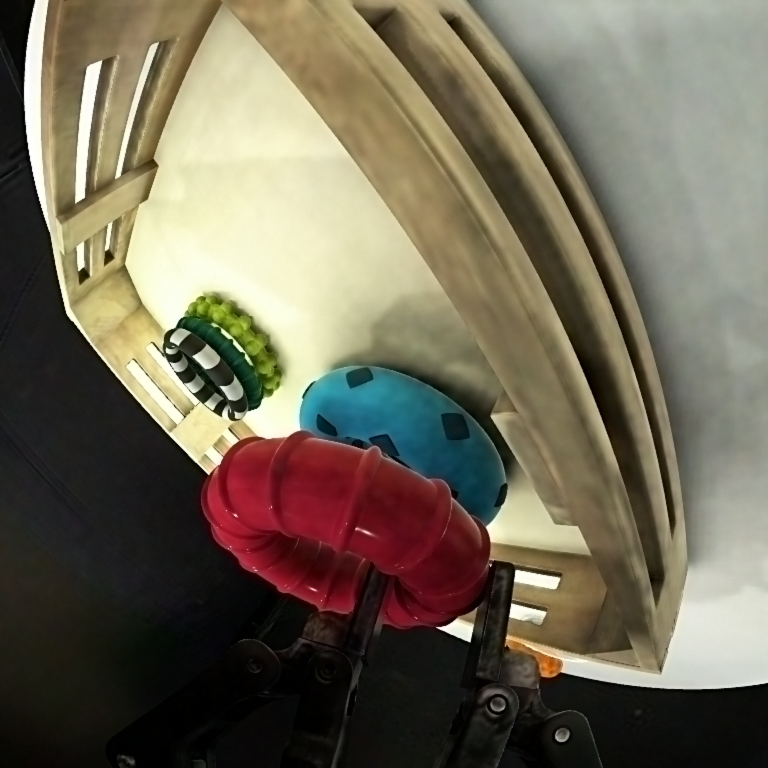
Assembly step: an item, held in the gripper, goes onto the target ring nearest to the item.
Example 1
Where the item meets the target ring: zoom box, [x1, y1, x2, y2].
[270, 190, 700, 620]
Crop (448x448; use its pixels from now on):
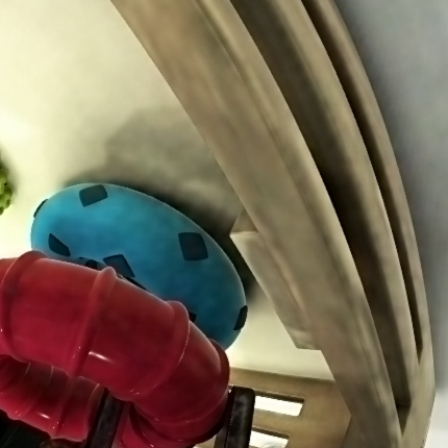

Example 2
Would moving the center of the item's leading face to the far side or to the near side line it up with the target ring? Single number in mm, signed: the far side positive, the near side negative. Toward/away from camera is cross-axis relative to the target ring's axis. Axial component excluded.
+24

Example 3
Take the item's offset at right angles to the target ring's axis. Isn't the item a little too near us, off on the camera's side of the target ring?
Yes

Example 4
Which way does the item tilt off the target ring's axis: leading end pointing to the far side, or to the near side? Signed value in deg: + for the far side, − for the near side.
+13

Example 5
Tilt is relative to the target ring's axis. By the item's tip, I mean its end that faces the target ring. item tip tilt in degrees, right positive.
-12

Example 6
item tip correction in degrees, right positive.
12
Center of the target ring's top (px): (113, 310)
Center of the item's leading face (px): (88, 337)
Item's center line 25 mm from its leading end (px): (62, 404)
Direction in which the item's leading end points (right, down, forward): [0.28, -0.63, 0.72]
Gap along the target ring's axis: 21 mm
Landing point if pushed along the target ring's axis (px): (122, 288)
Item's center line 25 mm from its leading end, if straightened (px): (45, 399)
